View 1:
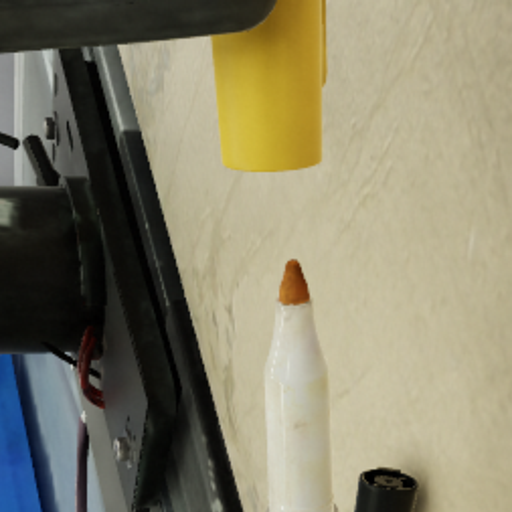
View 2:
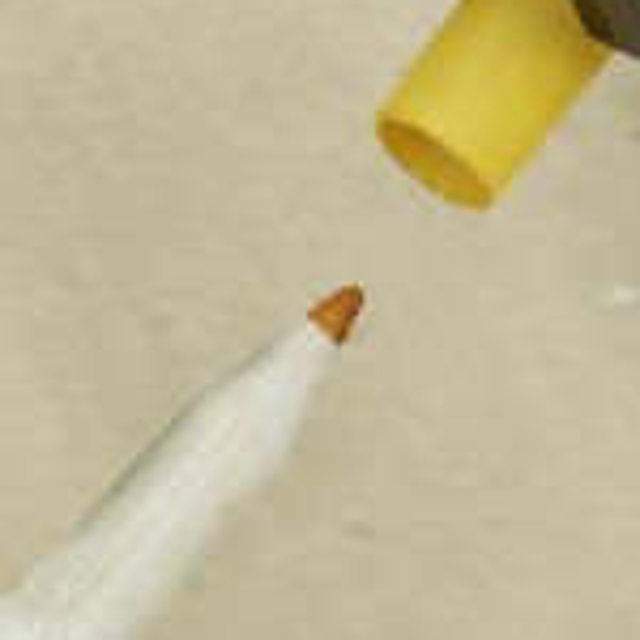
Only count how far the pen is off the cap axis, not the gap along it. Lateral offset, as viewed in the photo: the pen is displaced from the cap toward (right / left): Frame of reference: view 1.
Right
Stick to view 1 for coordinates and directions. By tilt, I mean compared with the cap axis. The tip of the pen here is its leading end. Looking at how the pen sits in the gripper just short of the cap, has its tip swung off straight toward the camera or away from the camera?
Its tip has swung 4° toward the camera.
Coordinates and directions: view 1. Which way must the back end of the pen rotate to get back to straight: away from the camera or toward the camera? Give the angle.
Toward the camera, 4°
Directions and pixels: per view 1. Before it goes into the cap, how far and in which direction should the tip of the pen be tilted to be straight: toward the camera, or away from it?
4° away from the camera
